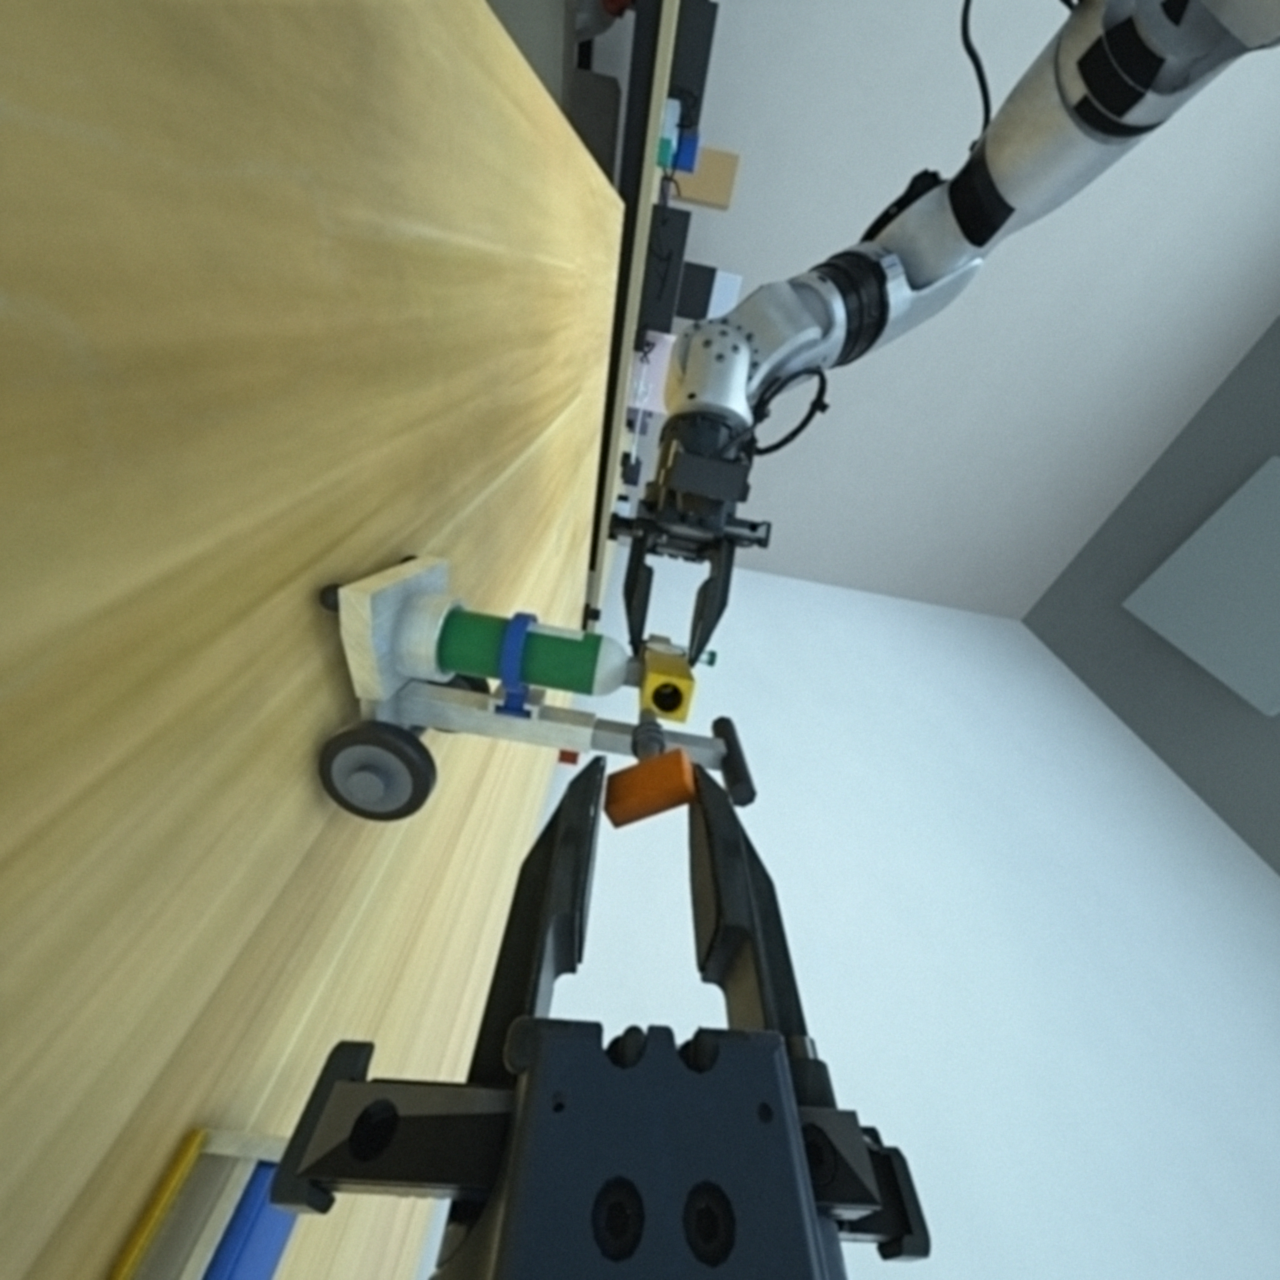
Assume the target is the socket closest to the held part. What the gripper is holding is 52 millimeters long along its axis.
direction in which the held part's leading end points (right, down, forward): [0.01, -0.38, 0.93]
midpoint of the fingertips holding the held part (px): (647, 763)
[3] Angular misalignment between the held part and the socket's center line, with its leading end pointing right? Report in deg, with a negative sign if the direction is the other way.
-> 1
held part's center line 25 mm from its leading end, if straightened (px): (648, 736)
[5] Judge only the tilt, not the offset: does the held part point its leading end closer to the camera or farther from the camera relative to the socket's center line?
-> closer
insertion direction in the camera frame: [0.01, -0.20, 0.98]
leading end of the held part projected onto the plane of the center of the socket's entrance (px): (647, 698)
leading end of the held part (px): (647, 709)
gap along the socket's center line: 13.5 mm
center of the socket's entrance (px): (667, 698)
